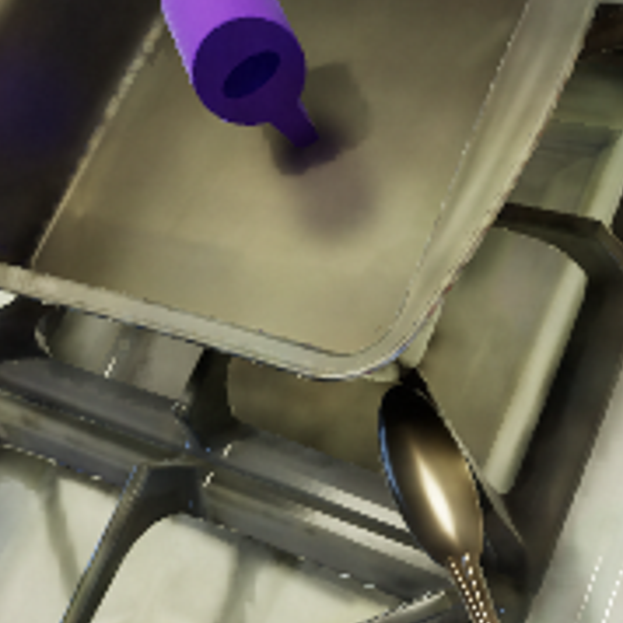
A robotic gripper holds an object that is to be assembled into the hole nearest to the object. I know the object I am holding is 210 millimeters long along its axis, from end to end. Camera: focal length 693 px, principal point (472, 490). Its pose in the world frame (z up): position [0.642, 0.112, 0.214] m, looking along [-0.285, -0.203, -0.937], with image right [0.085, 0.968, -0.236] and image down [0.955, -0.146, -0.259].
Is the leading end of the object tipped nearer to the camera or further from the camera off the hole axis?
Further
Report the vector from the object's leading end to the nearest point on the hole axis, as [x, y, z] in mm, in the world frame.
[-0.6, 1.8, 10.7]
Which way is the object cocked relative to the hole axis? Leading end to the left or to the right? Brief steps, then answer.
Leading end at (392, 386)
50 mm back along its center line: (454, 540)
If it were straight, that would be at (462, 541)
The difference has a component of 7.1 px to the left
At about 3.9 px/mm, that's 7.1 / 3.9 = 1.8 mm
Its back end leans asin(1.8 / 50) = 2° that way, so its leading end points to the right
Answer: Right
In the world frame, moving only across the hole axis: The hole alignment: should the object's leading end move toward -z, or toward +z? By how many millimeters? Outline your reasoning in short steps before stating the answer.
Move to the right ≈ 0.3 mm, along [-0.33, 0.93, -0.15]
Move further from the camera ≈ -10.9 mm, along [0.05, -0.14, -0.99]
z: 0.3 × -0.15 + -10.9 × -0.99 = 10.7 mm
Answer: +z, 10.7 mm
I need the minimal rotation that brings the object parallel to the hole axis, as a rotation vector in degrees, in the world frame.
[-1, 4, 2]
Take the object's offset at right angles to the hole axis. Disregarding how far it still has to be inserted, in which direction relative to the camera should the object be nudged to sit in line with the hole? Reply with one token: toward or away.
toward
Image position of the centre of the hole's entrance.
(251, 74)
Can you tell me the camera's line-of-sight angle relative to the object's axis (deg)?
56°
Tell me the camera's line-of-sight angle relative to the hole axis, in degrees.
36°
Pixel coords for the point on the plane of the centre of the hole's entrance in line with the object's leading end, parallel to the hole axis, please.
(263, 103)
